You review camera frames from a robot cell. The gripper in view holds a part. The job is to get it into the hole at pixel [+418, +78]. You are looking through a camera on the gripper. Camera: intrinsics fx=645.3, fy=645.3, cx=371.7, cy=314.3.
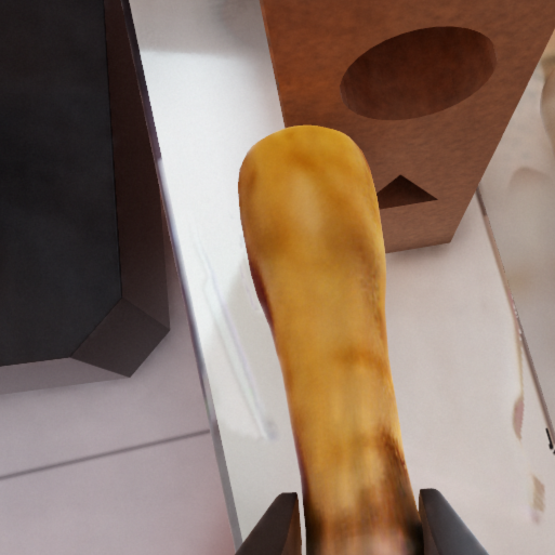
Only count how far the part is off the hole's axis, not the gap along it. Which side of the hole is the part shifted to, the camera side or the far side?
The far side, 0.7 mm.
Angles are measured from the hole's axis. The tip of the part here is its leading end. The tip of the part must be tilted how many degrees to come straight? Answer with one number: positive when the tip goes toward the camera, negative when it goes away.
+4°
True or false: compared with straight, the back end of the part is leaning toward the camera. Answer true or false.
true
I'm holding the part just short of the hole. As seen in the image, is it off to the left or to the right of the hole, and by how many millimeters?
To the left, 24.9 mm
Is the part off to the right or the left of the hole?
It's off to the left.
